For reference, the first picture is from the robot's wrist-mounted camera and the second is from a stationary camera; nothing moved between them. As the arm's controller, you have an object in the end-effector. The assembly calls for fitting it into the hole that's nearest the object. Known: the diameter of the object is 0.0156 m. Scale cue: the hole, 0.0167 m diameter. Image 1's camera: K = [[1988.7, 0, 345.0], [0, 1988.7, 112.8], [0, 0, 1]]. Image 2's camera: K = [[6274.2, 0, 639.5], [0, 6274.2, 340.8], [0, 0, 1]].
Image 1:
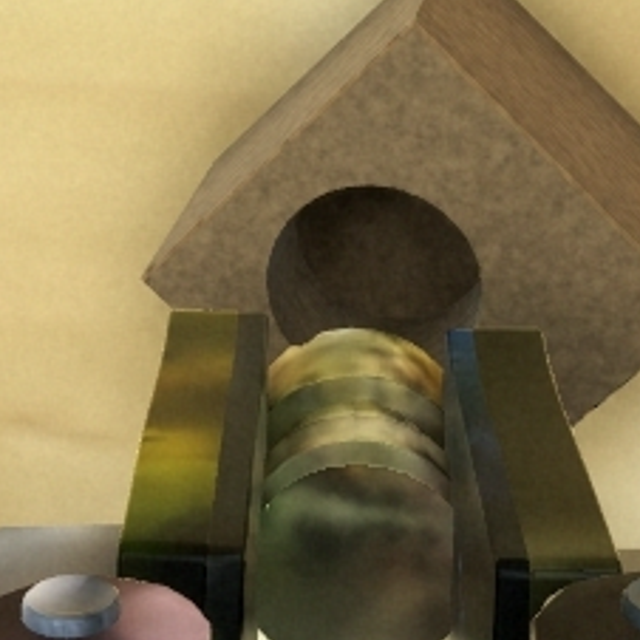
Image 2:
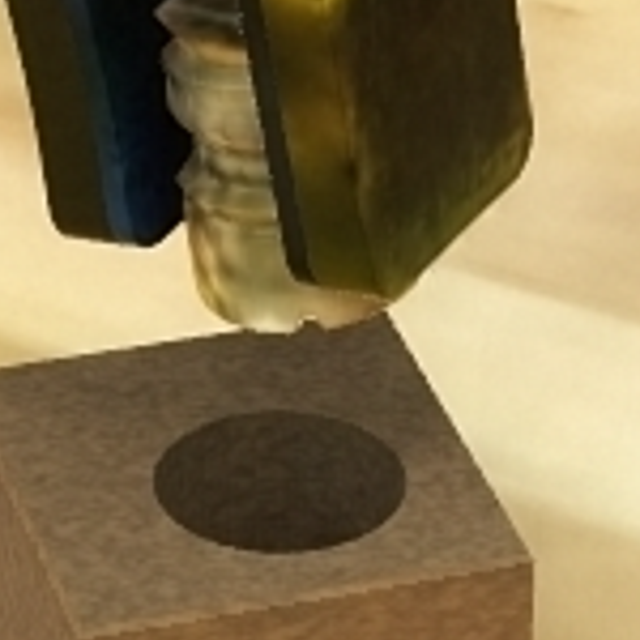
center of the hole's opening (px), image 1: [373, 287]
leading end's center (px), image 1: [353, 420]
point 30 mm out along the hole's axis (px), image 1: [309, 473]
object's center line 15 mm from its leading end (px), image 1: [357, 519]
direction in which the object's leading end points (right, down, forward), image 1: [-0.01, -0.28, 0.96]
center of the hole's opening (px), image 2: [280, 481]
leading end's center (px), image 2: [315, 285]
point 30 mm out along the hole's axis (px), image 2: [283, 90]
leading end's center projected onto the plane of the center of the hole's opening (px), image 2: [313, 442]
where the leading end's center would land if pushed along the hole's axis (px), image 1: [376, 348]
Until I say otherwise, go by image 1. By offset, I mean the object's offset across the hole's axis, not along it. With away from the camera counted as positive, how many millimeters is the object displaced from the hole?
4.8 mm
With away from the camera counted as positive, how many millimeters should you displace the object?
-4.8 mm
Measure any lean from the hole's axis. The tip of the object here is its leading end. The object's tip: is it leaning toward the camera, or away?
away
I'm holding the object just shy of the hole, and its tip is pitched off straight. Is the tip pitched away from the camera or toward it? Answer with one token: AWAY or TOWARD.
AWAY
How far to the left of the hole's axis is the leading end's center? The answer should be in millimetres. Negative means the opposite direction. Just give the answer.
-1.7
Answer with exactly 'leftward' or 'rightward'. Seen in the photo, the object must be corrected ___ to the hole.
leftward
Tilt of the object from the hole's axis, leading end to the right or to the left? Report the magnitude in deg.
8° left
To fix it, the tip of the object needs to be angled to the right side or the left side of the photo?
It needs to be angled to the right side.
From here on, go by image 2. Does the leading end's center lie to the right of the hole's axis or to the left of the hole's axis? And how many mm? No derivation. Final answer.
2.2 mm right
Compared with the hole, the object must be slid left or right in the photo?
Left
